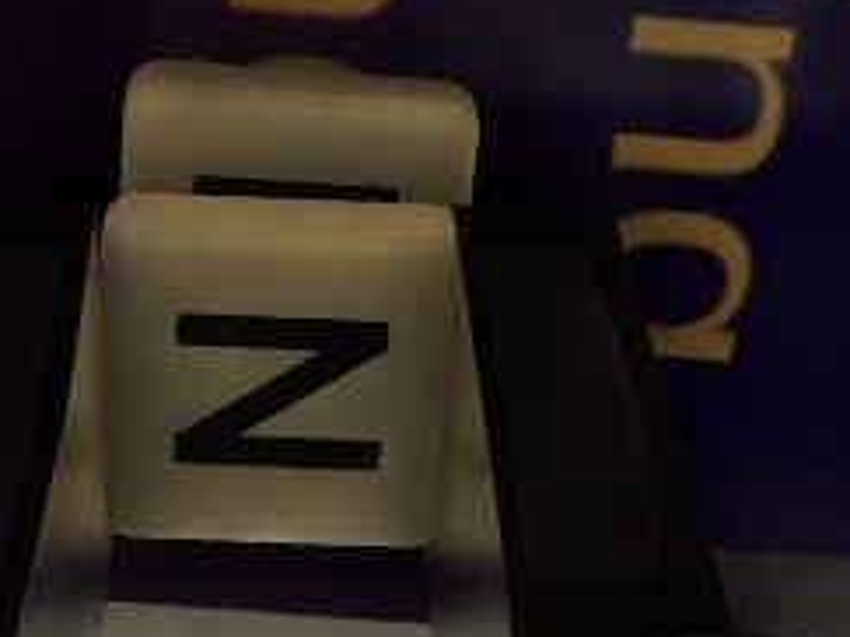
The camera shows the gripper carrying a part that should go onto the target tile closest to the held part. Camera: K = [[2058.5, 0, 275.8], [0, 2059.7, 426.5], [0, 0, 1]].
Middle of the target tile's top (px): x=290, y=260
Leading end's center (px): x=279, y=359
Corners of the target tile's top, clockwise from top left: x=122, y=78, x=486, y=105, x=445, y=427, x=109, y=404
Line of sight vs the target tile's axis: 23°
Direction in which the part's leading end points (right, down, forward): [0.01, -0.47, 0.88]
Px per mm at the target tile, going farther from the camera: 16.7
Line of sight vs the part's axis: 26°
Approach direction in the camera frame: [0.00, -0.46, 0.89]
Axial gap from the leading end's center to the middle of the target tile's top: 2.7 mm
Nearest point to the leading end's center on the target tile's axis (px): x=291, y=280
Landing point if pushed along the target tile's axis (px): x=279, y=338
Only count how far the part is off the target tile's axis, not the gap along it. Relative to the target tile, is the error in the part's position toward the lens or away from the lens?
Away from the lens
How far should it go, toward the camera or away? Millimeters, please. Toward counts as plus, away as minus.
+4.7 mm
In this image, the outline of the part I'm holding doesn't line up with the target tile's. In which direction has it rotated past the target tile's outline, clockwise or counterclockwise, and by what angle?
Counterclockwise, 2°.
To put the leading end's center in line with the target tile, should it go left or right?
Right
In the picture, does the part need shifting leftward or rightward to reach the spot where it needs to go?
It needs shifting rightward.
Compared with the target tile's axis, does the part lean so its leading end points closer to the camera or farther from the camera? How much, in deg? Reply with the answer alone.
0°
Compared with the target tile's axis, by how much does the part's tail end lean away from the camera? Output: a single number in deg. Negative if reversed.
0
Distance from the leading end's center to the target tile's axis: 4.8 mm
